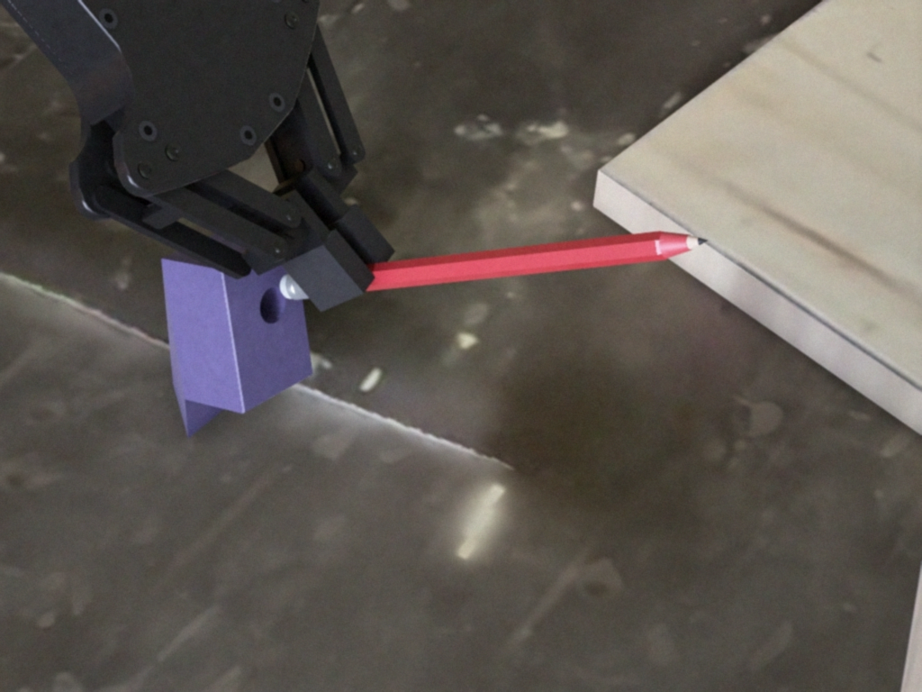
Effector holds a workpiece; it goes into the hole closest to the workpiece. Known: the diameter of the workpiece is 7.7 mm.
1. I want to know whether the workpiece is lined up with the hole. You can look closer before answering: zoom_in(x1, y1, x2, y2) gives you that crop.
zoom_in(200, 210, 340, 350)
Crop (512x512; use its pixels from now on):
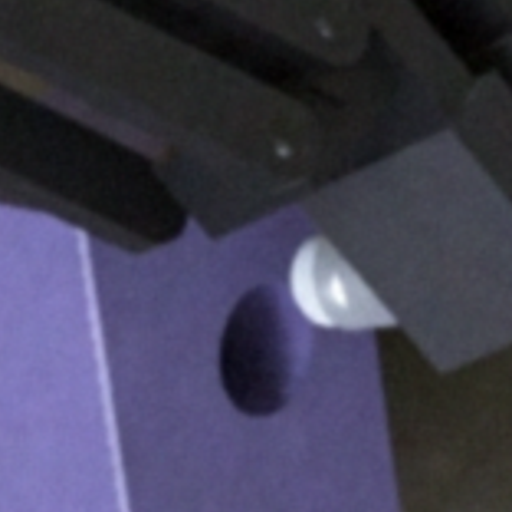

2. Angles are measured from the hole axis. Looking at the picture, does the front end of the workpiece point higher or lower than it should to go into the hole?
lower

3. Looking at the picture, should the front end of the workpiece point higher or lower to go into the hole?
higher

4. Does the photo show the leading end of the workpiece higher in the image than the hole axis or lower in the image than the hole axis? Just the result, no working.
Higher

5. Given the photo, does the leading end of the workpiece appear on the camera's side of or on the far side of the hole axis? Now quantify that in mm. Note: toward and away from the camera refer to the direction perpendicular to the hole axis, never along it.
Camera's side, 4.4 mm

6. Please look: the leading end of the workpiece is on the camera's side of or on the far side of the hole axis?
Camera's side

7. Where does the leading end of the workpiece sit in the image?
(314, 280)

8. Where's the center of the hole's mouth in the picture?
(266, 349)

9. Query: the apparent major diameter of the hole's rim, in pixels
137 px

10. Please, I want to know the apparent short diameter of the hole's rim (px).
91 px

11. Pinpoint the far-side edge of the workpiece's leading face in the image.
(344, 287)

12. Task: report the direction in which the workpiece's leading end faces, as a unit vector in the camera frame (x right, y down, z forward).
[-0.81, 0.07, 0.59]

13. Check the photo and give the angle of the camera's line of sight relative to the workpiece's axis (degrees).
49°

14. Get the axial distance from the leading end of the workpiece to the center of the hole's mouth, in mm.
7.4 mm

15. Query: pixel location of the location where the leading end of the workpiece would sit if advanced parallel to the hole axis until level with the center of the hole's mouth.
(241, 266)

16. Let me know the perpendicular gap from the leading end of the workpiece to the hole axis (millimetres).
7.2 mm
